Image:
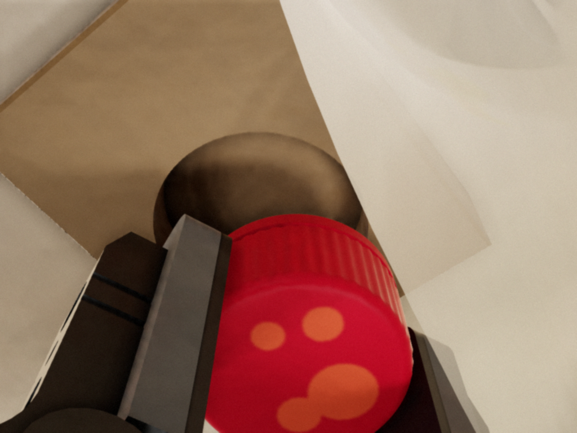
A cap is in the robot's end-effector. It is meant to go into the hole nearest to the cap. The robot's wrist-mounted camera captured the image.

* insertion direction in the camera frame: [0.01, -0.50, 0.86]
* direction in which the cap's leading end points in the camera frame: [-0.02, -0.44, 0.90]
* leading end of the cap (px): (294, 304)

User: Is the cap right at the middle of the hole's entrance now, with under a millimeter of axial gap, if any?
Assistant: no
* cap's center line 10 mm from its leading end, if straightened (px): (294, 351)

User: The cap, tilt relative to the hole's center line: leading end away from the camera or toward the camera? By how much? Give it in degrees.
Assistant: 4 degrees away

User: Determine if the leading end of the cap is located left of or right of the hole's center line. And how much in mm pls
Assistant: 5.4 mm right

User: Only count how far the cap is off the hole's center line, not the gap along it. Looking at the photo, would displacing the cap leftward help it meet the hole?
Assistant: Yes

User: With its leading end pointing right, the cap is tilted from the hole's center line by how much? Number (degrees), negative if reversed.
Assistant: -1
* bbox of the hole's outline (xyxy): [153, 131, 368, 316]

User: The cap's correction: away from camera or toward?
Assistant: Toward the camera.

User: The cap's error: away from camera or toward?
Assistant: Away from the camera.
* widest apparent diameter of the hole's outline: 215 px
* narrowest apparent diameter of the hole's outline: 183 px
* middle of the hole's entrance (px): (260, 231)
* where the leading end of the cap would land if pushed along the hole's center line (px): (294, 267)
